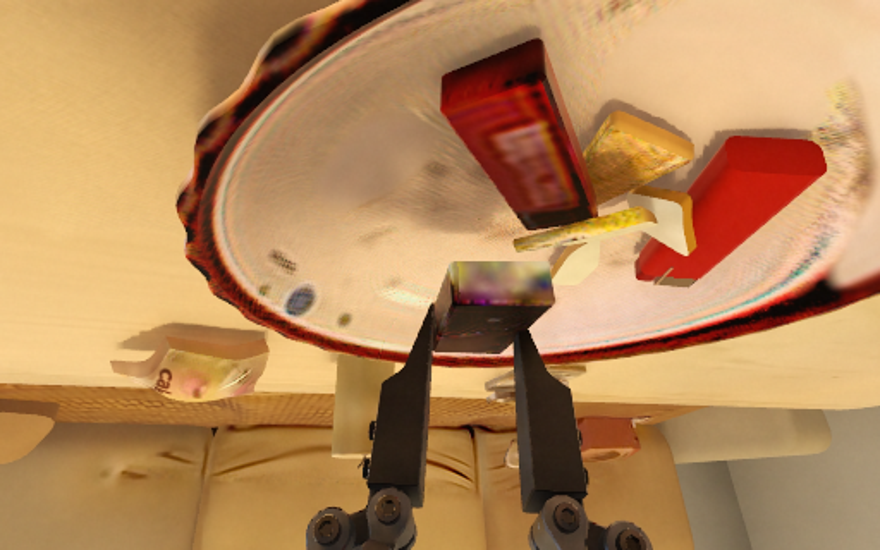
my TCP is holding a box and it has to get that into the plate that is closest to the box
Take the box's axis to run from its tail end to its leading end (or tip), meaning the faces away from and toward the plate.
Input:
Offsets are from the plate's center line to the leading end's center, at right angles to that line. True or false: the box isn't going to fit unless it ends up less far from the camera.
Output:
False
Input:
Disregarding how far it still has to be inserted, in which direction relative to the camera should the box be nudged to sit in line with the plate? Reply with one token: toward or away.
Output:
away
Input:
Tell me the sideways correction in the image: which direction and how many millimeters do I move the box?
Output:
Right, 28.1 mm
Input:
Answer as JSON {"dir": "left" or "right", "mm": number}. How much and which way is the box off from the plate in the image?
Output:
{"dir": "left", "mm": 28.1}
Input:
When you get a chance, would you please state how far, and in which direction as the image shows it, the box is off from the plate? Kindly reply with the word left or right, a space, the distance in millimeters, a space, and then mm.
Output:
left 28.1 mm
